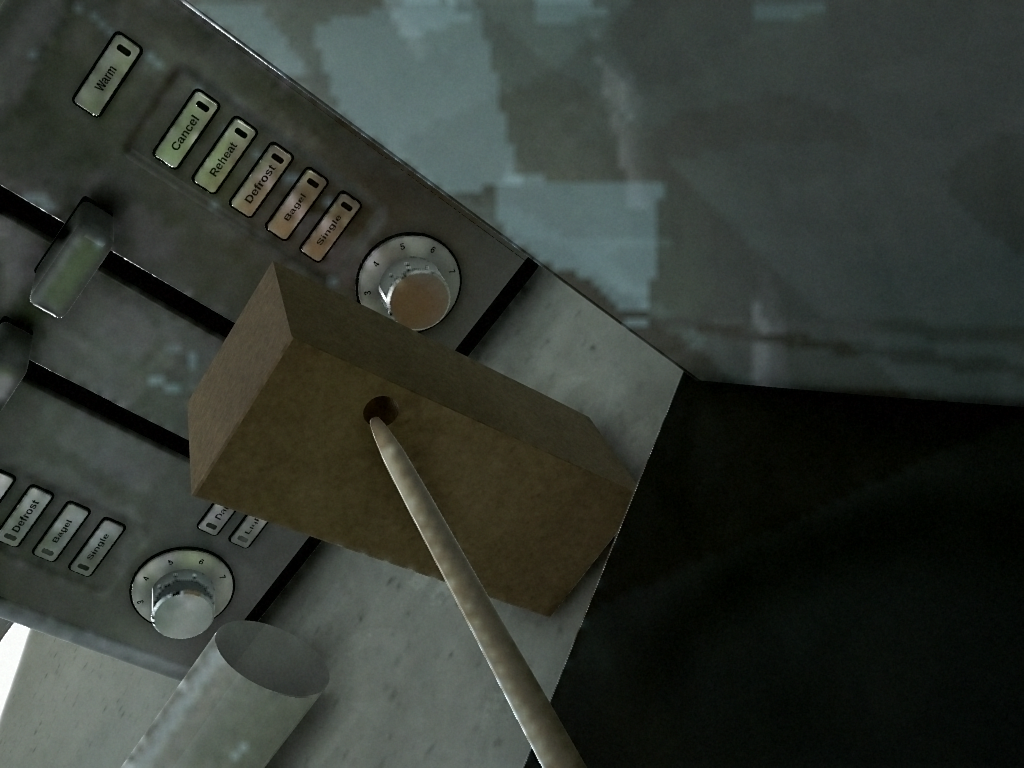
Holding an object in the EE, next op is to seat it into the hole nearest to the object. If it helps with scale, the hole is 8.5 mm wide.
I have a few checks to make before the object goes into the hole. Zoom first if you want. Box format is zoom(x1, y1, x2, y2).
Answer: zoom(290, 380, 400, 490)
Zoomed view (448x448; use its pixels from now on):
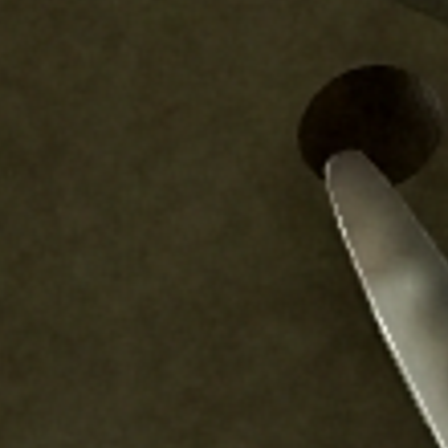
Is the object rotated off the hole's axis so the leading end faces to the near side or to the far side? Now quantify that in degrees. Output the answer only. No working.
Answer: Near side, 5.9°
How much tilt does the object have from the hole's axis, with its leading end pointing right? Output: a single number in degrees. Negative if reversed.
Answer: -5.8
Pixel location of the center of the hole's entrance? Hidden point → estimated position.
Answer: (371,129)
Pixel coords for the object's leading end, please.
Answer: (342,161)
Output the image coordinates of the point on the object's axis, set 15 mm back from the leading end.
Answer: (424,312)
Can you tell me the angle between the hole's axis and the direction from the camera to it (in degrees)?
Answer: 32.9°
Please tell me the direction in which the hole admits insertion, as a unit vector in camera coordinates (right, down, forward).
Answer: [-0.30, -0.49, 0.82]
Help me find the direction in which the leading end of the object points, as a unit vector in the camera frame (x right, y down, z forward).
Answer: [-0.41, -0.53, 0.74]
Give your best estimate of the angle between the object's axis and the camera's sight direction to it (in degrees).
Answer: 39.4°
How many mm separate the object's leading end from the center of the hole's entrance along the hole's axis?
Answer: 1.2 mm
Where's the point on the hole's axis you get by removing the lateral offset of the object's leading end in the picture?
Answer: (375,139)
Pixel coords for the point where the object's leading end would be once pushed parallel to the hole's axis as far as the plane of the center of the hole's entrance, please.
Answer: (338,151)
